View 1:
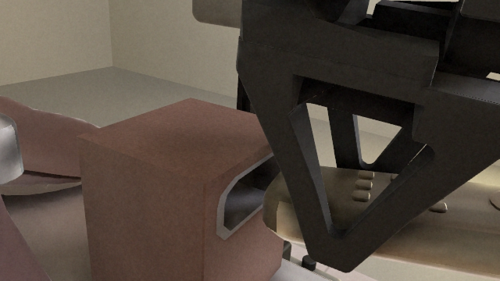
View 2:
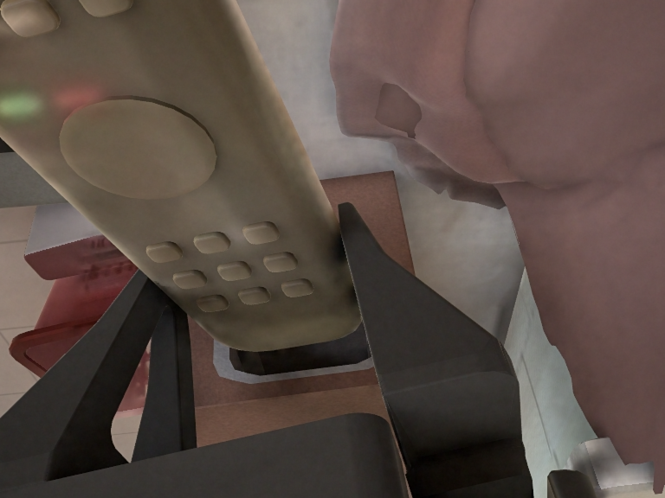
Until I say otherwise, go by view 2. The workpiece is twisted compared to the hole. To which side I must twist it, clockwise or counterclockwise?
Counterclockwise
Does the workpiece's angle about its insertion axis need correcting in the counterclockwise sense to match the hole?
Yes.
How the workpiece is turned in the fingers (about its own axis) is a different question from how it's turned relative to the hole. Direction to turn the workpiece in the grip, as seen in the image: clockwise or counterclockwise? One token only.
counterclockwise
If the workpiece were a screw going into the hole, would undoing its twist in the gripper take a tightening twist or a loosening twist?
It would take a loosening twist of 7 degrees.
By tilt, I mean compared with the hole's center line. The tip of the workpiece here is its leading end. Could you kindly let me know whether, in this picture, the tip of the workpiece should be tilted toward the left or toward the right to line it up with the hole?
The tip should be tilted toward the left.
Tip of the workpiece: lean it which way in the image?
Left
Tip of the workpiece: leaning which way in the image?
Right
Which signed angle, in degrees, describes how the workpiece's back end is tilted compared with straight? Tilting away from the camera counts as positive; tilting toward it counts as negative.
-4°
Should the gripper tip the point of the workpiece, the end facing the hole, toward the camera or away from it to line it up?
Toward the camera
